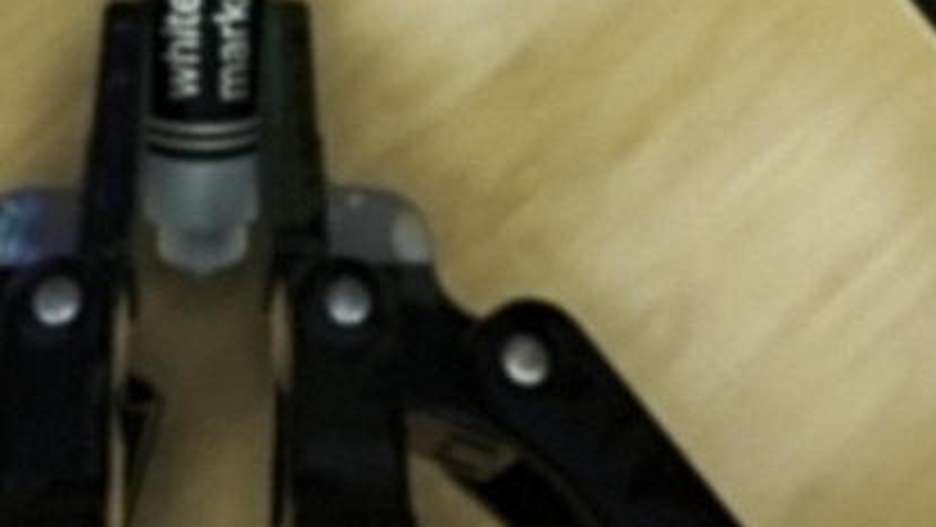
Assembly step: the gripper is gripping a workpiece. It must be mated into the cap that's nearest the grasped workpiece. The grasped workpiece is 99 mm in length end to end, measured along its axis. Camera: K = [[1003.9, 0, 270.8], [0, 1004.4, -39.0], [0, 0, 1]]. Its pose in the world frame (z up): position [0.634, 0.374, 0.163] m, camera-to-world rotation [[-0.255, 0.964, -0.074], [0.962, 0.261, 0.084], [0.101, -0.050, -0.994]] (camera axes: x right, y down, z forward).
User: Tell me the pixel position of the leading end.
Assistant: (202,276)

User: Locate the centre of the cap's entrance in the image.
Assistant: (112,385)

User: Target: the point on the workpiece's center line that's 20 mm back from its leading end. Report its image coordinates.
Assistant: (203,148)

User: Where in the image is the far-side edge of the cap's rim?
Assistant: (117,370)

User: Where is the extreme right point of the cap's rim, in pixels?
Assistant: (156,397)

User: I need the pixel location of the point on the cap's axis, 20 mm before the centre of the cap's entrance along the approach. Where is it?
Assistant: (147,252)

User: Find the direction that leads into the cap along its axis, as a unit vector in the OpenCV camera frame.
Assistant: [-0.25, 0.96, -0.07]

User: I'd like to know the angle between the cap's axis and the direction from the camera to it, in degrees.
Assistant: 70

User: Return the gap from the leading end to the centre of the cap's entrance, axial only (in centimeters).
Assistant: 1.8

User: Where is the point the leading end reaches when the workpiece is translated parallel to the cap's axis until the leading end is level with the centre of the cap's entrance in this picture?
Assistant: (169,397)

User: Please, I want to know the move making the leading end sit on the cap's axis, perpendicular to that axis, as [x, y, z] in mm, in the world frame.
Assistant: [0.0, -8.8, 0.4]

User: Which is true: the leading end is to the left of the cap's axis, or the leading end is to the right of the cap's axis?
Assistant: Right

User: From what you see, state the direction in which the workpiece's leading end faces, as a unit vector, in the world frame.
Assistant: [0.95, 0.25, -0.20]

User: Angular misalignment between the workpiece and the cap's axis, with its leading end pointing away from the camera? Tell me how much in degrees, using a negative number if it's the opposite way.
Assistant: +13

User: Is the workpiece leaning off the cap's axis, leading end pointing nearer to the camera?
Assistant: No

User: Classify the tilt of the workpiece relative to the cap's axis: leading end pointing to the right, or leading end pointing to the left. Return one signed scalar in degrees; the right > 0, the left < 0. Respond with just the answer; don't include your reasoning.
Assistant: +14

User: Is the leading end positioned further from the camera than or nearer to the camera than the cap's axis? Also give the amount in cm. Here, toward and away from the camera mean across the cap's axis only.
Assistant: 0.1 cm further

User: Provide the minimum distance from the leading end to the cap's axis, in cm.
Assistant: 0.9
